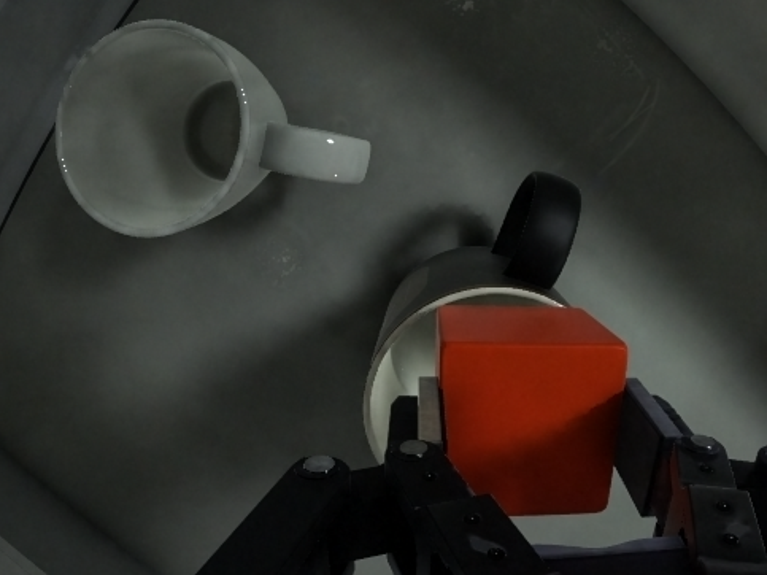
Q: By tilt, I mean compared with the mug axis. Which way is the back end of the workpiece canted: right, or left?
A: It's canted right.
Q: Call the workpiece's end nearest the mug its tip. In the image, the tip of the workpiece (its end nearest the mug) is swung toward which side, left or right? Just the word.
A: left
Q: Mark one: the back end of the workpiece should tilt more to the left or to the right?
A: left
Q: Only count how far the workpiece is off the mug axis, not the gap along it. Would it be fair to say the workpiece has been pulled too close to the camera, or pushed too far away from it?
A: pulled
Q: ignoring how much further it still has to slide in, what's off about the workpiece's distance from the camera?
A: it's too close
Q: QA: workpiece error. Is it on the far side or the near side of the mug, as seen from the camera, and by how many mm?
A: Near side, 12.6 mm
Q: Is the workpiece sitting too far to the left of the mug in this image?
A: No
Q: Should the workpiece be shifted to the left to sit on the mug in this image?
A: Yes
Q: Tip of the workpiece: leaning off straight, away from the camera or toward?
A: Away
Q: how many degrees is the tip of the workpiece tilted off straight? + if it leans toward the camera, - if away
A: -4°
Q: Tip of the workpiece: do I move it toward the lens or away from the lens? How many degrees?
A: Toward the lens, 4°
